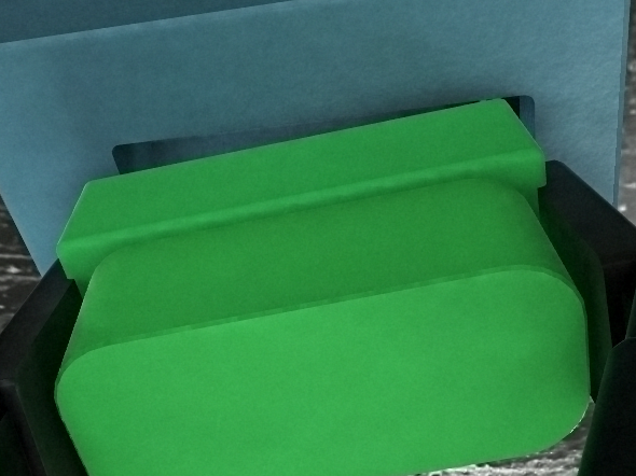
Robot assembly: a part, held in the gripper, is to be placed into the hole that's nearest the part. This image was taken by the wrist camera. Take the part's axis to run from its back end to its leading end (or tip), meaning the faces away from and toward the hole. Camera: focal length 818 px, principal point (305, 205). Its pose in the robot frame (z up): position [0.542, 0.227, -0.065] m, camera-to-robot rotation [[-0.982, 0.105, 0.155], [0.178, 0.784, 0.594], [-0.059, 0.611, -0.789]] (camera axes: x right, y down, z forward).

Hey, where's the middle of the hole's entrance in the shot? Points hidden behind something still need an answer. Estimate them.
(331, 209)
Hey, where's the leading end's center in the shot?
(311, 229)
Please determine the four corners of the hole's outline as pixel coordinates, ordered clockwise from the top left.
(109, 146), (534, 93), (536, 268), (169, 301)
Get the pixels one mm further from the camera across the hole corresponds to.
4.7
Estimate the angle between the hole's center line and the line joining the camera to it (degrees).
38
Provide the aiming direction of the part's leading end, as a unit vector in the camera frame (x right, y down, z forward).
[-0.03, -0.48, 0.87]
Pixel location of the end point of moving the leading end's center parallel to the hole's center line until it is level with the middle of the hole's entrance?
(315, 187)
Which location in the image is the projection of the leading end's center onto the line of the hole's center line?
(328, 252)
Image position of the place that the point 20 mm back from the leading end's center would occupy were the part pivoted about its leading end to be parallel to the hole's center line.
(304, 323)
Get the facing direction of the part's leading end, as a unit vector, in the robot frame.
[0.12, 0.13, -0.98]
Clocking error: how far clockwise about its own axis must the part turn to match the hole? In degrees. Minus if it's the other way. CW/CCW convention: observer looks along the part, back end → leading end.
+1
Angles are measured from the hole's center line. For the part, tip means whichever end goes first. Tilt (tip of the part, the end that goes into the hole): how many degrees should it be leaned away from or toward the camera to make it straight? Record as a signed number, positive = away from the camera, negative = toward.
-9°
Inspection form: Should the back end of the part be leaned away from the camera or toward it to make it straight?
The back end should be leaned 9° away from the camera.
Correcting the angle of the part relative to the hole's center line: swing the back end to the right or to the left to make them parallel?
Left
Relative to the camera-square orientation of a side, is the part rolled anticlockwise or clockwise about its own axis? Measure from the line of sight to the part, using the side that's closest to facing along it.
Anticlockwise
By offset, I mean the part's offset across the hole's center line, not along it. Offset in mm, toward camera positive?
4 mm
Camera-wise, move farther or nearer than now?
Farther
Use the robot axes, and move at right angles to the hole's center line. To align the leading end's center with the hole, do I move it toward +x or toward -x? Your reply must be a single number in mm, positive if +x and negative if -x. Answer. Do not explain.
-2
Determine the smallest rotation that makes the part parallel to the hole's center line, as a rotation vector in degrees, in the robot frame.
[-8, 7, 0]
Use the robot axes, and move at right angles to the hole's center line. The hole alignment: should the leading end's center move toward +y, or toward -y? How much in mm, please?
5 mm +y
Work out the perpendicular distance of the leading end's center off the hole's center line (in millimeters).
5
